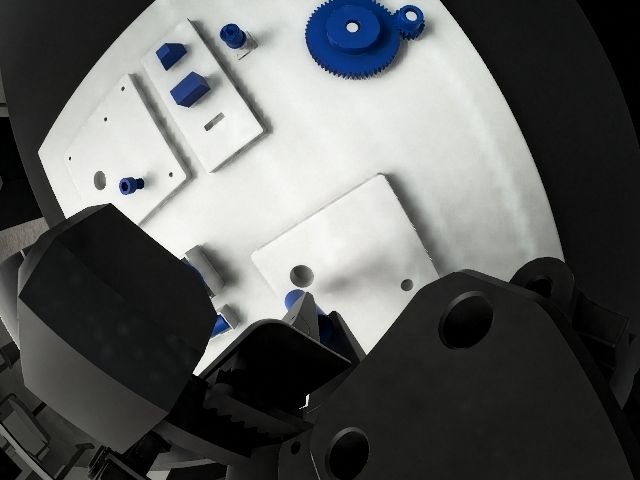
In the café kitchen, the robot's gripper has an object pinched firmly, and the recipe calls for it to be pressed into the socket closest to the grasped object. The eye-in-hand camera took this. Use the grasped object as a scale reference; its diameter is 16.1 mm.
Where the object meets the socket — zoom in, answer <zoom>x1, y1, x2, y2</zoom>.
<zoom>250, 240, 350, 340</zoom>
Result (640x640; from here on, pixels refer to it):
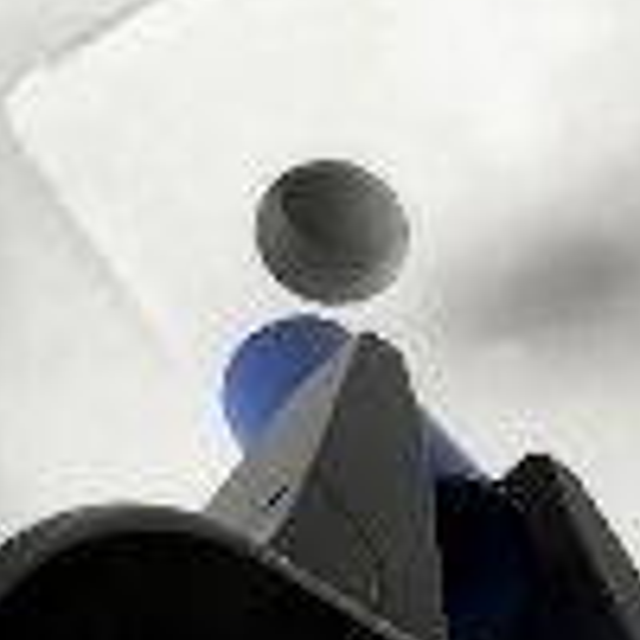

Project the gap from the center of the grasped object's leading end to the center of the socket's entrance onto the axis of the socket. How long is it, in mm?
18.3 mm

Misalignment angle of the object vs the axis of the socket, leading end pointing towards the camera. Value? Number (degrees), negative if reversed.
-17

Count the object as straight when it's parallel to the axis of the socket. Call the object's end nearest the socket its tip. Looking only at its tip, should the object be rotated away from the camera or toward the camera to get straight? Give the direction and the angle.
Toward the camera, 17°

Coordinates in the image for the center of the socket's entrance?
(332, 234)

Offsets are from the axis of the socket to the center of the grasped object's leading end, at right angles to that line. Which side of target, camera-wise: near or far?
Far.

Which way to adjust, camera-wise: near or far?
Near.

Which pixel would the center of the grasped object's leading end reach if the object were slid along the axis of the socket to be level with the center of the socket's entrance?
(325, 312)

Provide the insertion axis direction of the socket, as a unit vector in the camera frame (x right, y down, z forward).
[0.08, -0.27, 0.96]

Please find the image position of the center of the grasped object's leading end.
(298, 391)
